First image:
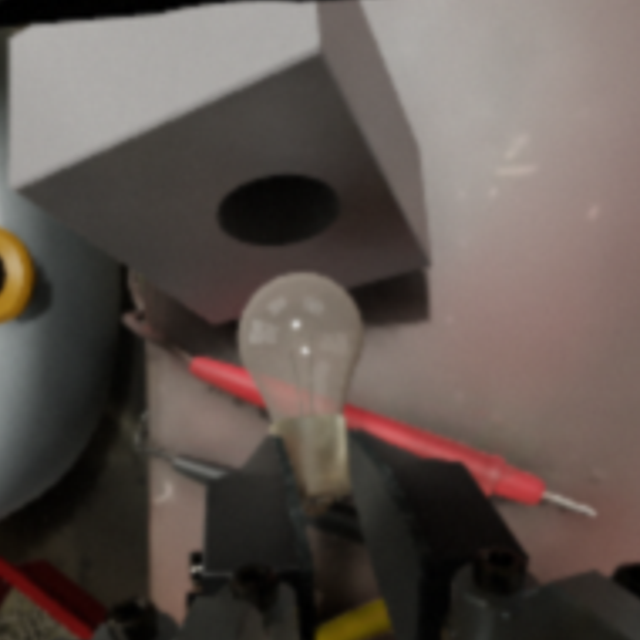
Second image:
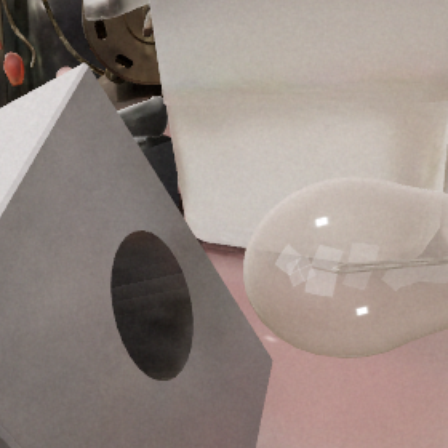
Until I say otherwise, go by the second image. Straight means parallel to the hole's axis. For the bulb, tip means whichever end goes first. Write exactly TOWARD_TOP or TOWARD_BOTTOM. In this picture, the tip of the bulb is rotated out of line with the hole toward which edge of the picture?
TOWARD_TOP
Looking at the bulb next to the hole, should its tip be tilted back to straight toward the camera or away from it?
Its tip should be tilted back away from the camera.
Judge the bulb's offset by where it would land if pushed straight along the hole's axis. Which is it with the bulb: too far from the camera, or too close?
Too far from the camera, 2 mm.
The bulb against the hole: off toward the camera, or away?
away
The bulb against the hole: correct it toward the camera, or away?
toward the camera
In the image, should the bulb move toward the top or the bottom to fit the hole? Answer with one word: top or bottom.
bottom
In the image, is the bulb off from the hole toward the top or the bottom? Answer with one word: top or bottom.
top
